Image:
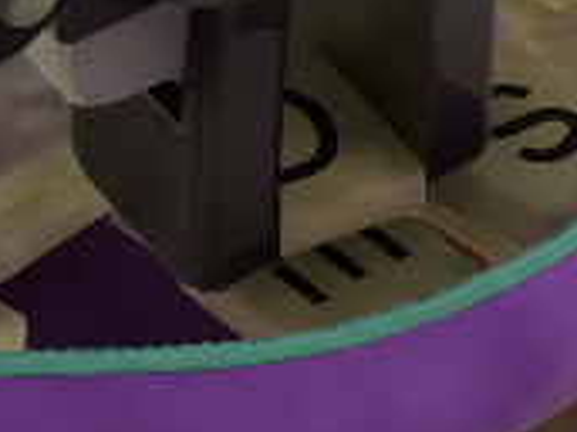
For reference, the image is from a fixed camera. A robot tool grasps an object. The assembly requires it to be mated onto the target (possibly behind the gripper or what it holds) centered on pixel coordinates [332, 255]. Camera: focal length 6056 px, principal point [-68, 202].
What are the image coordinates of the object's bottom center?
[281, 170]
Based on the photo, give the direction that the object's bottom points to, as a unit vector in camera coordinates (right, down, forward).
[0.04, 0.68, 0.73]
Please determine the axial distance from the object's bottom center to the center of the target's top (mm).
4.1
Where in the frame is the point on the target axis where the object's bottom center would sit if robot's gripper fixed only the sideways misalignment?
[335, 216]
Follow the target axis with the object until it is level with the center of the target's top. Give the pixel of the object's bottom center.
[278, 208]
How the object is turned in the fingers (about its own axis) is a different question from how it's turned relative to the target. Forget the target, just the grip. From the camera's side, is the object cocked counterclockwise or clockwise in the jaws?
clockwise
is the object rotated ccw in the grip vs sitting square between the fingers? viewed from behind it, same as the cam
no
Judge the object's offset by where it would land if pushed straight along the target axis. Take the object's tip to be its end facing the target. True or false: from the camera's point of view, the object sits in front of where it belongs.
False
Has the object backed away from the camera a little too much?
Yes
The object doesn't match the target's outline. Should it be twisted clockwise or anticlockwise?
anticlockwise
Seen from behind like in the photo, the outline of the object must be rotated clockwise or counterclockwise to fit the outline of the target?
counterclockwise
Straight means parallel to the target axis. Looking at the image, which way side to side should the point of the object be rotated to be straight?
Left
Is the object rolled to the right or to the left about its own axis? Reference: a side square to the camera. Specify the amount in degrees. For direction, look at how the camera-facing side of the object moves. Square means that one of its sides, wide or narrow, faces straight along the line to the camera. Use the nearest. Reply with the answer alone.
26 degrees right
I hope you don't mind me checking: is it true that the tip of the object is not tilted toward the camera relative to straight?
Yes
